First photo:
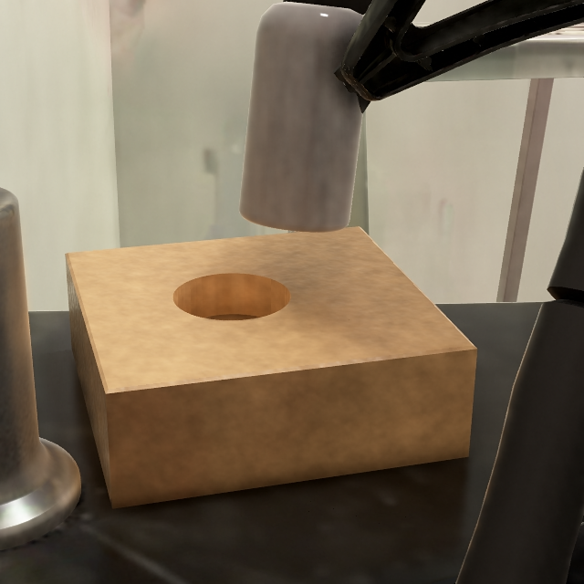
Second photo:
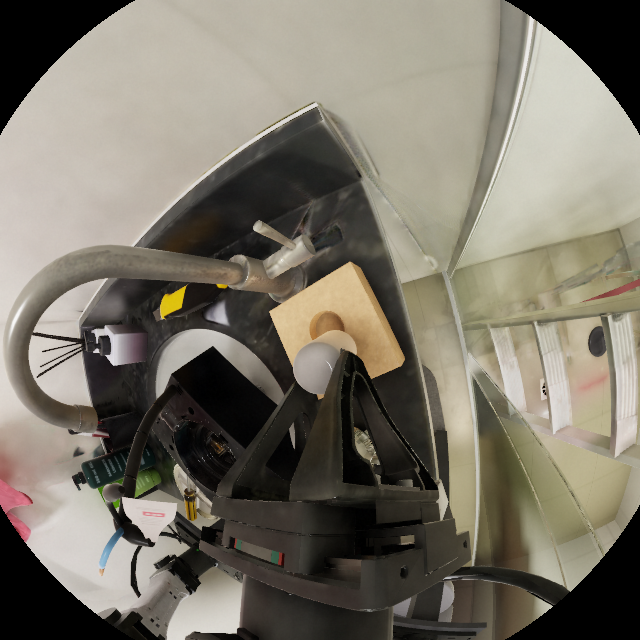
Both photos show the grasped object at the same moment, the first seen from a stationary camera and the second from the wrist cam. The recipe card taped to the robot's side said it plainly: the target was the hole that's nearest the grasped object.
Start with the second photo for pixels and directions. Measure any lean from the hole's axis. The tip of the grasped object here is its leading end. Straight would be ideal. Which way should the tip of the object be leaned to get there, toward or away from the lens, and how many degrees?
Toward the lens, 8.6°

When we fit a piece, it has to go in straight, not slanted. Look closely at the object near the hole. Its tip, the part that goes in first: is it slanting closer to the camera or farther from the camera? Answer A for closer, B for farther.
B

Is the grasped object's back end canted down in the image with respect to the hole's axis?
yes

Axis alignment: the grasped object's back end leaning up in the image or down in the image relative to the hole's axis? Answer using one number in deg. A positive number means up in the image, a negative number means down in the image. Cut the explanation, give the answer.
-6.3

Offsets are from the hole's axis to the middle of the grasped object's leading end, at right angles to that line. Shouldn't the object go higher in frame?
Yes

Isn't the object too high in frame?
No

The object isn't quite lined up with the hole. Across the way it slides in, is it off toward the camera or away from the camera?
toward

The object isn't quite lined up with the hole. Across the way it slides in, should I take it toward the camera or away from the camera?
away

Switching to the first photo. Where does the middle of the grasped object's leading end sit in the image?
[293, 221]

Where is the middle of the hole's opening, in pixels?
[231, 295]

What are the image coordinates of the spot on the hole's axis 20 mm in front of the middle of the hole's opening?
[231, 221]

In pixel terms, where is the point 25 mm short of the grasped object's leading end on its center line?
[304, 125]

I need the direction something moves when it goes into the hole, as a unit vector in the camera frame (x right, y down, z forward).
[-0.01, 0.92, 0.40]

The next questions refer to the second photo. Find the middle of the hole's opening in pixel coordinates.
[326, 329]

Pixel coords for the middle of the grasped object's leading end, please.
[336, 349]

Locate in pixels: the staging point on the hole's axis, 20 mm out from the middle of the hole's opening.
[315, 331]

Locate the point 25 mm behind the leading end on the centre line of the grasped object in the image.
[328, 358]

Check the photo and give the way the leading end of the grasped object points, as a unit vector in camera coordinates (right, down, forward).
[0.26, -0.09, 0.96]

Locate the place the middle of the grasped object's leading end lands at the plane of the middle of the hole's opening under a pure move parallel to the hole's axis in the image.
[344, 347]

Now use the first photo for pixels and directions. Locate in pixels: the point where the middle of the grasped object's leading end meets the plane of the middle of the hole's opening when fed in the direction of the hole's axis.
[292, 278]
